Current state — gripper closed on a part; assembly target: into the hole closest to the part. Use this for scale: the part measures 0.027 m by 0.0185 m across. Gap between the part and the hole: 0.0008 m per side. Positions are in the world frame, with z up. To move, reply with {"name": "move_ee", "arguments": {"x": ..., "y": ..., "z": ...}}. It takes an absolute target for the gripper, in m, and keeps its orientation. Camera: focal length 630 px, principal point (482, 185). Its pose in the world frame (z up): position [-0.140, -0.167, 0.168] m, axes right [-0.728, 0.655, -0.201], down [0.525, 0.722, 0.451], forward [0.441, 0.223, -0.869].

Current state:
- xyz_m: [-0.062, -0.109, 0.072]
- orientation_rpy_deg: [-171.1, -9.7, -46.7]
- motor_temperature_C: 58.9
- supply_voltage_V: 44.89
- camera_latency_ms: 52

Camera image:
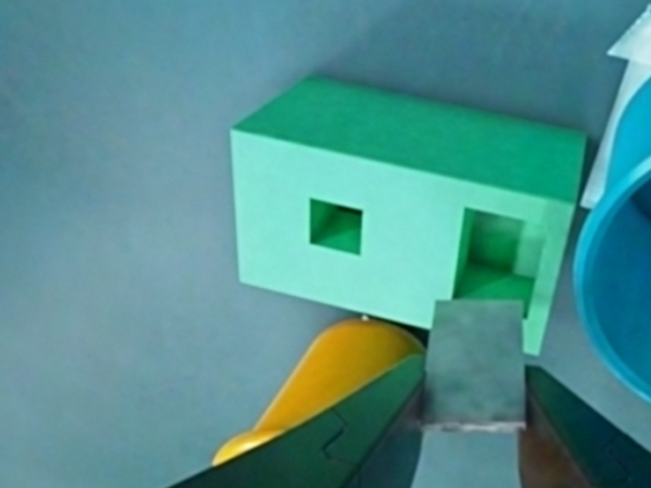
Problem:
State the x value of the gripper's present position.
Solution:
-0.062 m
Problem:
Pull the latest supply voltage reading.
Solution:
44.89 V
